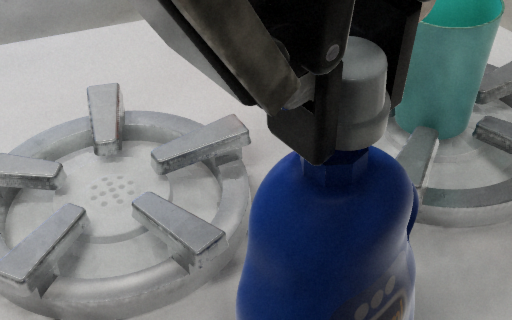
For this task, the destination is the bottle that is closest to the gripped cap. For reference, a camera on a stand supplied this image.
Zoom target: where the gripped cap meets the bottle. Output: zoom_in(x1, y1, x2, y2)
zoom_in(260, 0, 470, 210)
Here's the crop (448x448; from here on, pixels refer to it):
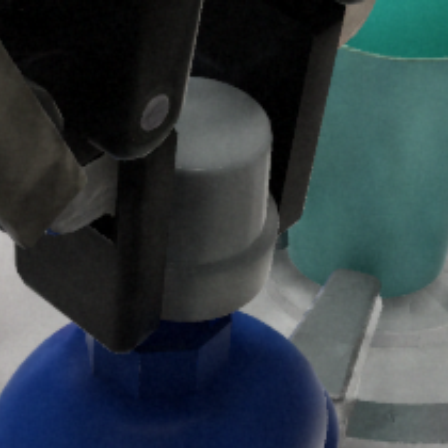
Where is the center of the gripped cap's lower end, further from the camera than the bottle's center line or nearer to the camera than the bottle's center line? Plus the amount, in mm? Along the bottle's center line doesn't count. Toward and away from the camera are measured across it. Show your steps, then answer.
Leading end at (177, 257), bottle at (158, 307)
Gap along the axis ≈ 3.9 mm
Pushed straight on, it lands at (176, 279)
Its miss has a component of 28.4 px further from the camera
Scale that way ≈ 4.6 px/mm
Offset = 28.4 / 4.6 = 6.2 mm
Answer: Further, 6.2 mm
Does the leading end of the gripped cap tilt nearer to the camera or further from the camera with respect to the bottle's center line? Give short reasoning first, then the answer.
Leading end at (177, 257)
20 mm back along its center line: (193, 143)
If it were straight, that would be at (185, 132)
The difference has a component of 9.5 px nearer to the camera
At about 4.34 px/mm, that's 9.5 / 4.34 = 2.2 mm
Its upper end leans asin(2.2 / 20) = 6° that way, so its leading end points further from the camera
Answer: Further
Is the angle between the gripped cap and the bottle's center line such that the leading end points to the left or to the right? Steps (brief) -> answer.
Leading end at (177, 257)
20 mm back along its center line: (193, 143)
If it were straight, that would be at (185, 132)
The difference has a component of 8.3 px to the right
At about 7.94 px/mm, that's 8.3 / 7.94 = 1.0 mm
Its upper end leans asin(1.0 / 20) = 3° that way, so its leading end points to the left
Answer: Left
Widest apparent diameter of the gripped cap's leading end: 185 px
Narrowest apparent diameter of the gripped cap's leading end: 127 px
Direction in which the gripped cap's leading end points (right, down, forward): [-0.01, 0.68, 0.73]
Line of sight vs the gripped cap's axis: 46°
